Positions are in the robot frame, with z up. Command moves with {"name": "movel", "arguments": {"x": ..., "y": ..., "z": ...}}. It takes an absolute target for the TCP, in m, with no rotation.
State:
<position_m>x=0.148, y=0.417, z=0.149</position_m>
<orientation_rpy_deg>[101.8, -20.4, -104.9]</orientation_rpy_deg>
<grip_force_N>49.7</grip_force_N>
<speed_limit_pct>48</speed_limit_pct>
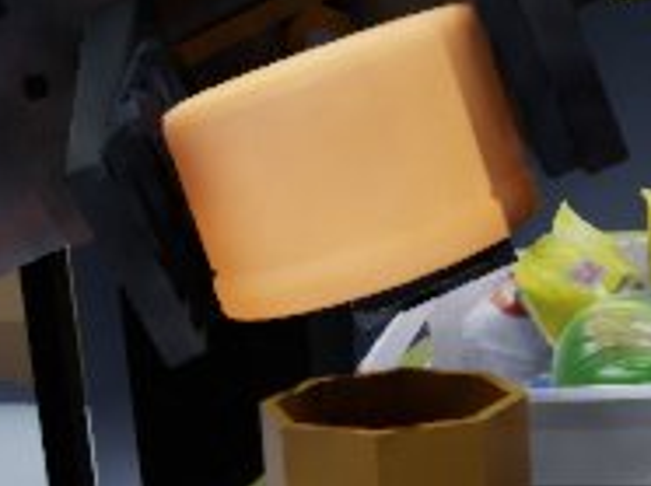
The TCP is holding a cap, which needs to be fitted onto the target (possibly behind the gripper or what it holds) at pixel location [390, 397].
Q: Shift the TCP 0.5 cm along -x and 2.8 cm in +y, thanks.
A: {"name": "movel", "arguments": {"x": 0.143, "y": 0.445, "z": 0.149}}
